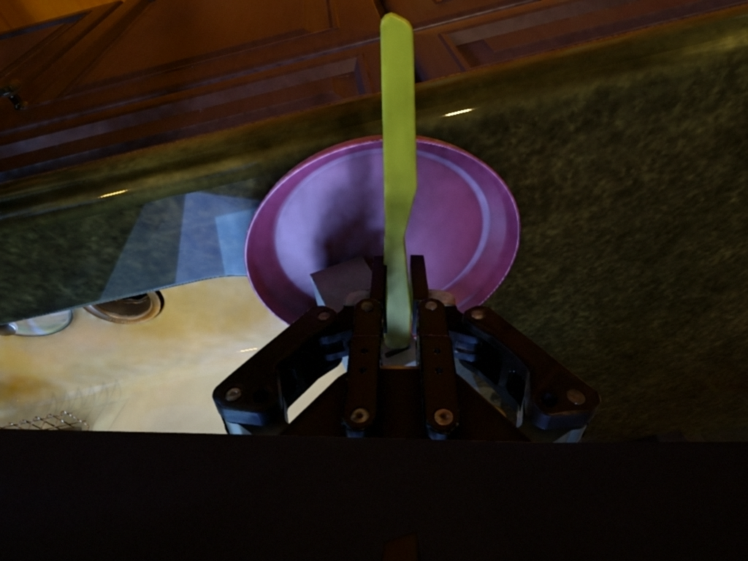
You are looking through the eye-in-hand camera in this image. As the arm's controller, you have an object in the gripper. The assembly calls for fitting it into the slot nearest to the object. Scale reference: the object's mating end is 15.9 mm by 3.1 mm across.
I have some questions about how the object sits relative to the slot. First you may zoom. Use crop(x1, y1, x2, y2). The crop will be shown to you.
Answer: crop(350, 260, 450, 360)
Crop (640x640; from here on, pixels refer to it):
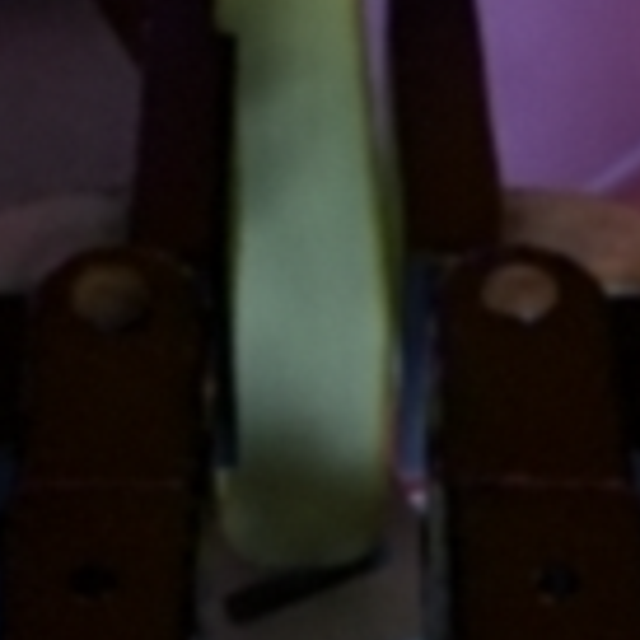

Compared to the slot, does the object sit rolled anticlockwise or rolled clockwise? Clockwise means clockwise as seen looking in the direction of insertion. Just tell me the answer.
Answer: clockwise

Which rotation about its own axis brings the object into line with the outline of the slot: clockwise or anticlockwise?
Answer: anticlockwise

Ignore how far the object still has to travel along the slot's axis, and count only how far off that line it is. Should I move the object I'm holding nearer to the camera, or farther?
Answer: I should move it nearer.

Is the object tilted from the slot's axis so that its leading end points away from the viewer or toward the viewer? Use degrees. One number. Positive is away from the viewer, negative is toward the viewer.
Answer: -7

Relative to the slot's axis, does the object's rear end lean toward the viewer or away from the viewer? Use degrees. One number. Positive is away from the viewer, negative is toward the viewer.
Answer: 7

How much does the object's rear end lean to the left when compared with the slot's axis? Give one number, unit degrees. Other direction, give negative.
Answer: -1
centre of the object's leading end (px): [304, 559]
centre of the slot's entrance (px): [307, 579]
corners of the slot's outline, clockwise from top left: [217, 598], [378, 530], [397, 561], [234, 629]
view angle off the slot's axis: 34°
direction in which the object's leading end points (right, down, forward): [0.05, 0.76, 0.64]

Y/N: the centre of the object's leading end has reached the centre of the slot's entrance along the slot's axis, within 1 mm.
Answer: yes
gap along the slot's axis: 0.8 mm
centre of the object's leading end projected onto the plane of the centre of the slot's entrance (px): [304, 563]
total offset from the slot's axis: 1.7 mm
